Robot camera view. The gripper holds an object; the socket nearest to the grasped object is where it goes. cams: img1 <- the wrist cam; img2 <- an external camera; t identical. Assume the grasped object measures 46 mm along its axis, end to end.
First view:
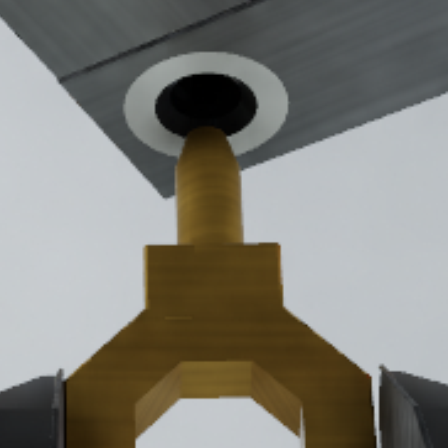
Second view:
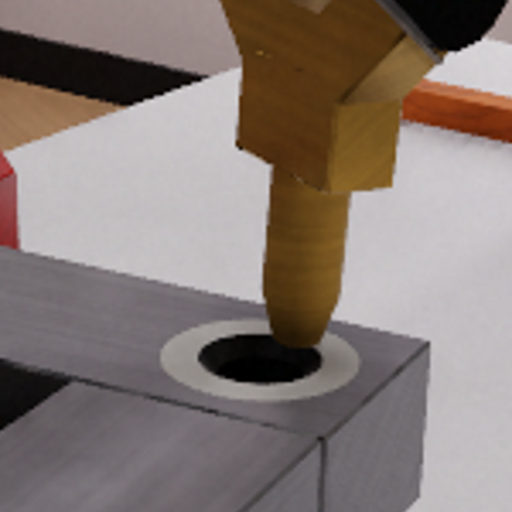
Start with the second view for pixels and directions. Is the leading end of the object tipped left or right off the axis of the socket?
Left
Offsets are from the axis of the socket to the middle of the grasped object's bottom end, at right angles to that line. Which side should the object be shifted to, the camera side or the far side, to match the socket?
The camera side, 2 mm.
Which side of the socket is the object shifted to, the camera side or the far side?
The far side, 2 mm.
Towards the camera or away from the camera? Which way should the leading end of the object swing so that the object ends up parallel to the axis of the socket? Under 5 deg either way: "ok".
ok
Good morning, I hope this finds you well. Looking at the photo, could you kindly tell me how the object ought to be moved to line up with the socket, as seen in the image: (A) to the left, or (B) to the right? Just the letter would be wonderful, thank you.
A
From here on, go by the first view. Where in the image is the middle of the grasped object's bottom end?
(206, 136)
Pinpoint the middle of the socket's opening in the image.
(206, 106)
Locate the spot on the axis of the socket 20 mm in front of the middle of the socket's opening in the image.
(215, 285)
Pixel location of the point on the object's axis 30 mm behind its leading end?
(217, 426)
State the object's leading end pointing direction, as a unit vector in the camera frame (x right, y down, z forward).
[-0.01, -0.75, 0.67]
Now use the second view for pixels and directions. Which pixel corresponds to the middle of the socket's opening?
(260, 358)
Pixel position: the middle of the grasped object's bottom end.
(296, 340)
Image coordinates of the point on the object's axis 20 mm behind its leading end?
(321, 79)
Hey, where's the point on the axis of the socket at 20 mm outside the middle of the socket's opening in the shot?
(267, 97)
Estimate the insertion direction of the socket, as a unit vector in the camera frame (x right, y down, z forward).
[-0.07, 0.87, 0.48]
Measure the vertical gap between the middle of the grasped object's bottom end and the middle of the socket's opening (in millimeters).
1 mm
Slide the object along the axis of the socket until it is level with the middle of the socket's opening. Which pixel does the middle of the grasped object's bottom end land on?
(296, 350)
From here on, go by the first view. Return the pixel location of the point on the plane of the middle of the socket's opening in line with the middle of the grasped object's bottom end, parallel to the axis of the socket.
(205, 129)
